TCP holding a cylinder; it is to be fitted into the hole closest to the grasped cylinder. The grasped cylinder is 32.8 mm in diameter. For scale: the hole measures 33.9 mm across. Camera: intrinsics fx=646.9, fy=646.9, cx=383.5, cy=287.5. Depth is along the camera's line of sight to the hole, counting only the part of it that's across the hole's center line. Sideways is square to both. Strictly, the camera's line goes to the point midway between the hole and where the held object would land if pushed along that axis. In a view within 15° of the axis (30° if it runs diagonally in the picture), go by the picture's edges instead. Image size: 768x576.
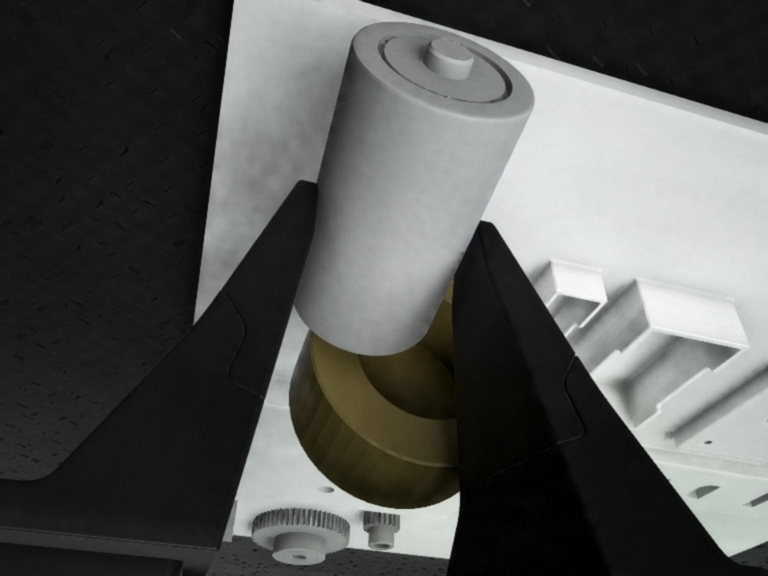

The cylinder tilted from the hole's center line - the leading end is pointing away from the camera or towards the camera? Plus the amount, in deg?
7° towards
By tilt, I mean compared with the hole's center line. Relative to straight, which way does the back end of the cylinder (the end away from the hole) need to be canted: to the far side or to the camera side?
Camera side
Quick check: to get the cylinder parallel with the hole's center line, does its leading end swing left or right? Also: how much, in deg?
4° left
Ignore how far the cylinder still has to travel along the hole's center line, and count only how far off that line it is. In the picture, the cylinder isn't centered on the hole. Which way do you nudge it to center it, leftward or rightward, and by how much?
Rightward, 18.8 mm
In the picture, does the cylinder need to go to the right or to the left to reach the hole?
It needs to go to the right.
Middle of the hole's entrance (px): (426, 352)
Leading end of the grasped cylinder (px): (361, 302)
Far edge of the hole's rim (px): (450, 303)
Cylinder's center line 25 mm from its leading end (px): (391, 217)
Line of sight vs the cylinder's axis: 47°
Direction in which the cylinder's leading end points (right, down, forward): [-0.27, 0.70, 0.66]
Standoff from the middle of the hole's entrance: 4.1 mm
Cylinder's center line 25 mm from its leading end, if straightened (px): (394, 230)
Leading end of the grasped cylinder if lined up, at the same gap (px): (433, 342)
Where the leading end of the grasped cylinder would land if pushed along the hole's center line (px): (356, 312)
